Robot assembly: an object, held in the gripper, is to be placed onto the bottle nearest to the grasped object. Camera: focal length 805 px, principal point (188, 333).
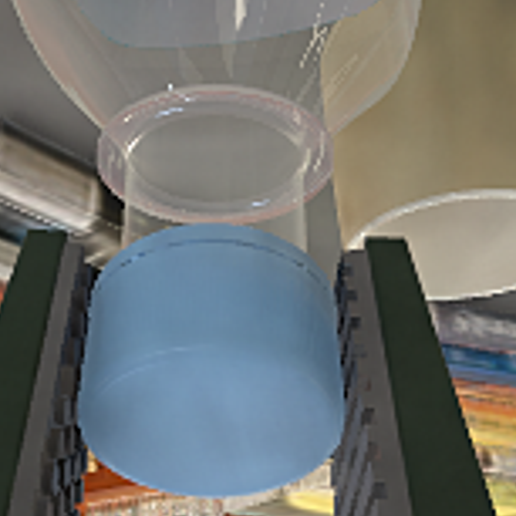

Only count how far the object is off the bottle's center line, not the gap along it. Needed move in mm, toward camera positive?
-2.1 mm

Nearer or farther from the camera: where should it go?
farther

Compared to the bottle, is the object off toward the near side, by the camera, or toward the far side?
Toward the near side, 2.1 mm.

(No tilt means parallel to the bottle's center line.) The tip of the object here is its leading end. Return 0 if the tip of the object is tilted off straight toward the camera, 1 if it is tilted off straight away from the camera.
1
